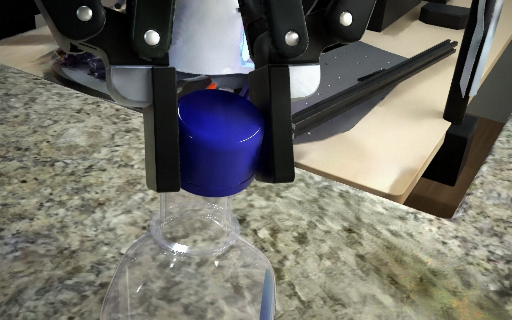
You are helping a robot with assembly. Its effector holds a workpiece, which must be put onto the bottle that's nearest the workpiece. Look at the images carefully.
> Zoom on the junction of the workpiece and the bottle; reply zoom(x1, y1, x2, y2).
zoom(140, 40, 340, 240)
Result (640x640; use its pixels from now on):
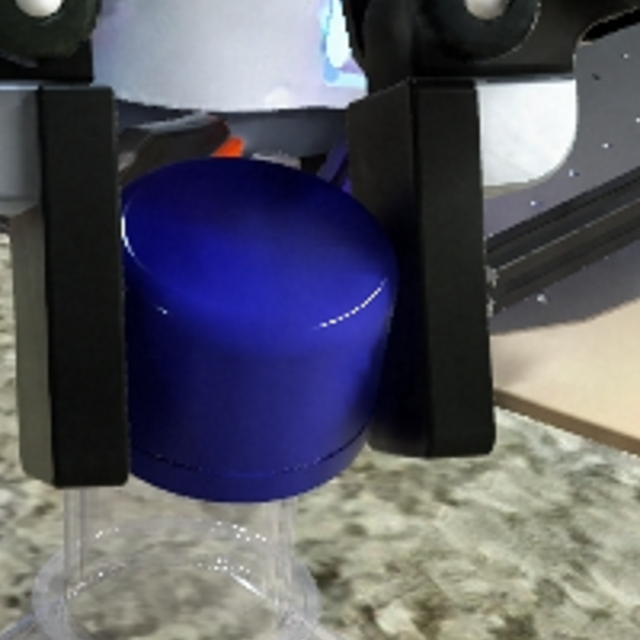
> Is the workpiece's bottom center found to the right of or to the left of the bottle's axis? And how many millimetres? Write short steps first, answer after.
Bottom at [223, 400], bottle at [183, 438]
Gap along the axis ≈ 6.1 mm
Pushed straight on, it lands at [221, 450]
Its miss has a component of 38.2 px right
Scale that way ≈ 9.38 px/mm
Offset = 38.2 / 9.38 = 4.1 mm
So: right, 4.1 mm
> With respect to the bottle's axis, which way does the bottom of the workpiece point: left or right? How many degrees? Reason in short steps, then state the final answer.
Bottom at [223, 400]
20 mm back along its center line: [246, 249]
If it were straight, that would be at [233, 227]
The difference has a component of 13.9 px right
At about 10.11 px/mm, that's 13.9 / 10.11 = 1.4 mm
Its rear end leans asin(1.4 / 20) = 4° that way, so its bottom points left
So: left, 4 deg
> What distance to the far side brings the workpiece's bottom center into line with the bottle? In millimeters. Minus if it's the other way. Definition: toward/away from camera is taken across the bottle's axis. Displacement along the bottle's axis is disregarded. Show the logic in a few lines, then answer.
Bottom at [223, 400], bottle at [183, 438]
Gap along the axis ≈ 6.1 mm
Pushed straight on, it lands at [221, 450]
Its miss has a component of 10.3 px to the near side
Scale that way ≈ 4.84 px/mm
Offset = 10.3 / 4.84 = 2.1 mm
So: 2.1
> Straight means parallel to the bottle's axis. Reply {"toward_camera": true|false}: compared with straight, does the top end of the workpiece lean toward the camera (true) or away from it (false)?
{"toward_camera": true}
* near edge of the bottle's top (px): [179, 502]
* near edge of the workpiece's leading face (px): [217, 504]
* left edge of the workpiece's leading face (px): [74, 385]
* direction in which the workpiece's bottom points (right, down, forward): [-0.16, 0.75, 0.64]
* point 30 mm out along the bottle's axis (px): [194, 180]
